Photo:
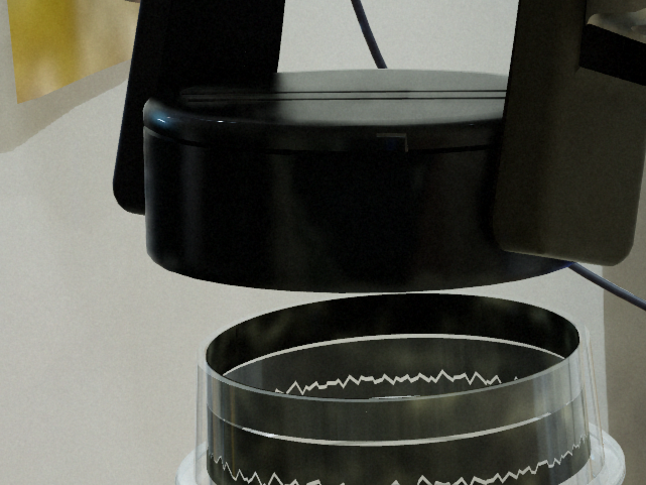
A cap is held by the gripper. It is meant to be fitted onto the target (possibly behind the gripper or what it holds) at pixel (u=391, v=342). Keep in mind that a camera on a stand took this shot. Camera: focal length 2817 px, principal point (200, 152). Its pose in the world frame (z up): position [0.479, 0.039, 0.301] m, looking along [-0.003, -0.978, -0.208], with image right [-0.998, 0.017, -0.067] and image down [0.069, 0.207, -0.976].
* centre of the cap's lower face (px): (366, 249)
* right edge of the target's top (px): (592, 332)
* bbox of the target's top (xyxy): [196, 290, 591, 402]
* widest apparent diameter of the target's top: 395 px
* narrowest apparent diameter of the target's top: 110 px
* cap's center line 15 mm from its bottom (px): (365, 129)
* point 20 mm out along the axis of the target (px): (383, 184)
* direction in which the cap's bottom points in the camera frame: [0.02, 0.99, 0.15]
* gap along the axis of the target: 10.7 mm
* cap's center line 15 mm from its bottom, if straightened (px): (360, 131)
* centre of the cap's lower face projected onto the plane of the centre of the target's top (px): (371, 332)

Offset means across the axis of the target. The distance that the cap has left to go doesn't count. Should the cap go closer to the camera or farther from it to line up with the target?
Closer

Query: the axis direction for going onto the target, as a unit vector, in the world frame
[0.00, 0.00, -1.00]

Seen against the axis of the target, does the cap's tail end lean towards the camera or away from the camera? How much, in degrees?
away, 3°

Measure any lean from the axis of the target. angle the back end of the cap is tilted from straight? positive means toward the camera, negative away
-3°

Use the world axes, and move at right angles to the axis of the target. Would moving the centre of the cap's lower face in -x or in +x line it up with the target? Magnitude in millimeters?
-x, 2.1 mm

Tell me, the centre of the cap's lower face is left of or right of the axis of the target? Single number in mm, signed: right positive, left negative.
-2.5

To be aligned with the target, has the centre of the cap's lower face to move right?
yes

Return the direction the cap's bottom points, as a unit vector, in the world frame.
[0.05, 0.06, -1.00]

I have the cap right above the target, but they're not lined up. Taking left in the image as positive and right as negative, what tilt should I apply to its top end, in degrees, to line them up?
3°

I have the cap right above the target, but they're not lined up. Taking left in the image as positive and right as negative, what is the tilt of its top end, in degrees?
-3°

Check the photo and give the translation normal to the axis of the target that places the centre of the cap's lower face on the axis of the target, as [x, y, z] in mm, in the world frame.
[-2.1, 5.0, 0.0]
